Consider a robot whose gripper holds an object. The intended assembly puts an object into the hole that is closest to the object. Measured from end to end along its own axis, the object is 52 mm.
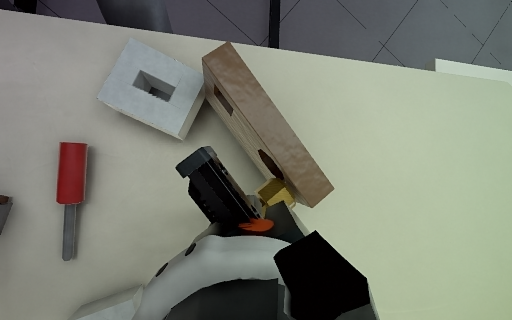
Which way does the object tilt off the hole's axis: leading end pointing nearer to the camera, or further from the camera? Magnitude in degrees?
2° further
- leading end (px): [285, 189]
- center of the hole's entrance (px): [271, 166]
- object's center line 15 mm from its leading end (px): [270, 201]
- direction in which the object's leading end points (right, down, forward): [0.78, -0.60, 0.21]
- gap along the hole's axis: 2 mm
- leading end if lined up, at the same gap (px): [268, 167]
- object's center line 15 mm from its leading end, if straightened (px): [270, 201]
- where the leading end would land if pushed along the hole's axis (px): [287, 187]
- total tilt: 2°
